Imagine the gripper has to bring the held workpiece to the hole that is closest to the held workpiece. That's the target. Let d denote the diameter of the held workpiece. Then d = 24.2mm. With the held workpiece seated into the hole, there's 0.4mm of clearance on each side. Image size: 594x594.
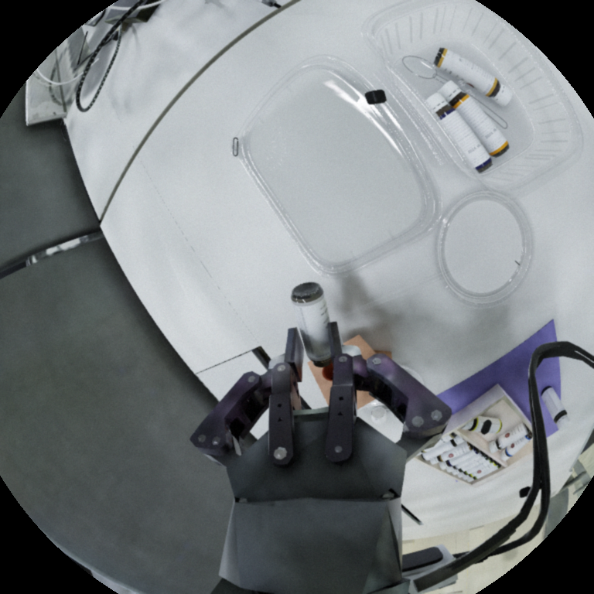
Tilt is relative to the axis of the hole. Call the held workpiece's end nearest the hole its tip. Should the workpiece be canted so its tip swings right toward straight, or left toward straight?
Right
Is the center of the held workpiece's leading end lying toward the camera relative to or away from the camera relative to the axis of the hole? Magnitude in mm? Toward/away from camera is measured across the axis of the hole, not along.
toward, 6.3 mm
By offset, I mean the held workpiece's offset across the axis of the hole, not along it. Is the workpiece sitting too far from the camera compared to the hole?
No
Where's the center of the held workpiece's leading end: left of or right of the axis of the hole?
left
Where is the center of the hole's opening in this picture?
(336, 369)
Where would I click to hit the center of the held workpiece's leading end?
(322, 359)
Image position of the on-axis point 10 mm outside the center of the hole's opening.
(333, 362)
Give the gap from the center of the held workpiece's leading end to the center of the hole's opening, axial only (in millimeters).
25.2 mm
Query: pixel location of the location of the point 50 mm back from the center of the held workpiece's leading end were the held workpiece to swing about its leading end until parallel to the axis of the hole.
(301, 315)
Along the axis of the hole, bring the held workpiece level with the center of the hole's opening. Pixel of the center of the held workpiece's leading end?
(331, 376)
